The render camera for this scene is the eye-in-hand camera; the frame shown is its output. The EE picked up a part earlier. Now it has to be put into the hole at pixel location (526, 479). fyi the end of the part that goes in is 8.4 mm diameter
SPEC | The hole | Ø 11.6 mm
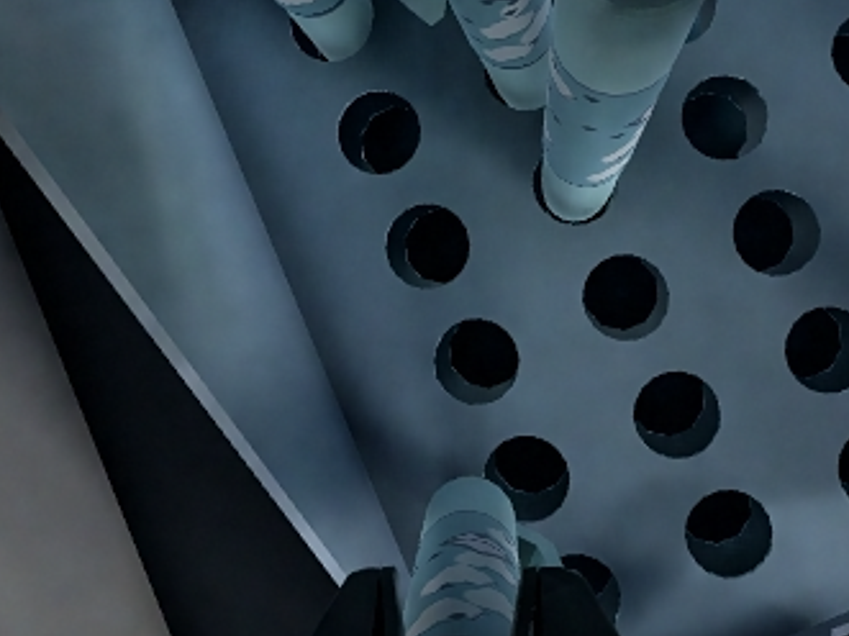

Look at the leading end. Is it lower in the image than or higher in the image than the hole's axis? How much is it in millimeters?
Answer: 3.3 mm lower

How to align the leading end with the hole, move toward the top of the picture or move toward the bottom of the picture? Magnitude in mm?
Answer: 3.3 mm up

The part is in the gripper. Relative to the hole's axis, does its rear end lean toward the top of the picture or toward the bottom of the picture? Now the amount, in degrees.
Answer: 1 degree up

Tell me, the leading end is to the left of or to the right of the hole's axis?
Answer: left

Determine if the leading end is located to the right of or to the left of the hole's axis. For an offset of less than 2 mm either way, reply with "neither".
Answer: left
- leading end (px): (471, 504)
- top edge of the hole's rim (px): (526, 435)
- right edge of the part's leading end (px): (502, 504)
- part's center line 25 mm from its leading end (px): (468, 541)
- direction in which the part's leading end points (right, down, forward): [0.00, 0.07, 1.00]
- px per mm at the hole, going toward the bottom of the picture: 7.5

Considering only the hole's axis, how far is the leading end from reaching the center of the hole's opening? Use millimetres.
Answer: Can't tell exactly when looking along the axis: about 0 to 16 mm. A look from the side would help.
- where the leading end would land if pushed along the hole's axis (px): (472, 503)
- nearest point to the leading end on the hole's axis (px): (525, 480)
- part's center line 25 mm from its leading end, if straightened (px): (451, 545)
